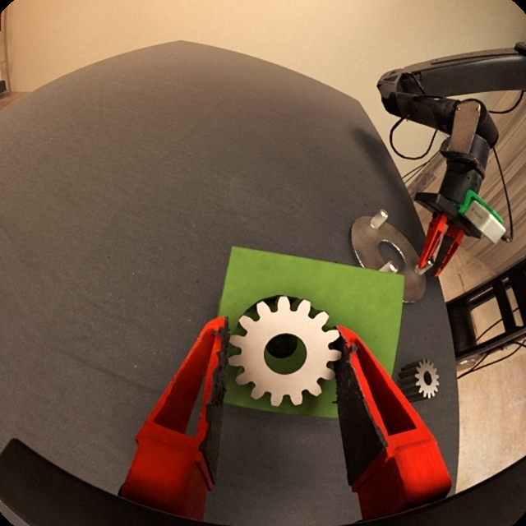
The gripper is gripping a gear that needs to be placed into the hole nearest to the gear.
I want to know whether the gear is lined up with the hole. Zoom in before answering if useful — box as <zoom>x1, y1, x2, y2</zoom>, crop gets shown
<zoom>200, 240, 370, 410</zoom>
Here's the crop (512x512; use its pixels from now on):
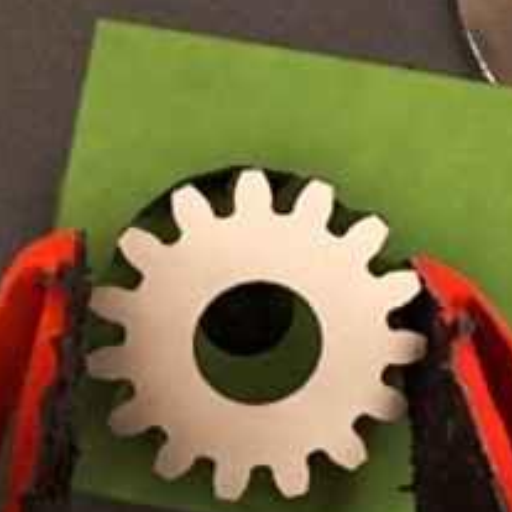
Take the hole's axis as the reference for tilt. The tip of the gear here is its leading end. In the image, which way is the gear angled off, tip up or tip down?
Tip up
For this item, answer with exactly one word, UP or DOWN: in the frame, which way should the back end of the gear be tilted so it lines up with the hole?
UP
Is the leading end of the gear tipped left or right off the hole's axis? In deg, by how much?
Left, 1°
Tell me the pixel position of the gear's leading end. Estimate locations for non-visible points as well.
(245, 308)
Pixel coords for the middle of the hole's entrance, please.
(244, 305)
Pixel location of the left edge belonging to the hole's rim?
(103, 304)
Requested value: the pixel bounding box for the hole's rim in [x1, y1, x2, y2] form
[104, 165, 381, 437]
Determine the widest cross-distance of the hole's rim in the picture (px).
278 px
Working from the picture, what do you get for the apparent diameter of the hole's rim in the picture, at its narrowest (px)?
271 px
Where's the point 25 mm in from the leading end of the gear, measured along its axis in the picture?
(257, 342)
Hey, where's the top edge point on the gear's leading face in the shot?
(245, 171)
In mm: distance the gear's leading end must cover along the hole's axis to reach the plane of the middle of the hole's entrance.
Can't tell exactly when looking along the axis: probably 0 to 6 mm. A side view would settle it.
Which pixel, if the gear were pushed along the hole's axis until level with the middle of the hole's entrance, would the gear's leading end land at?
(245, 307)
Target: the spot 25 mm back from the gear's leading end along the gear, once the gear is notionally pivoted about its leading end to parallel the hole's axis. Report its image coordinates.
(254, 331)
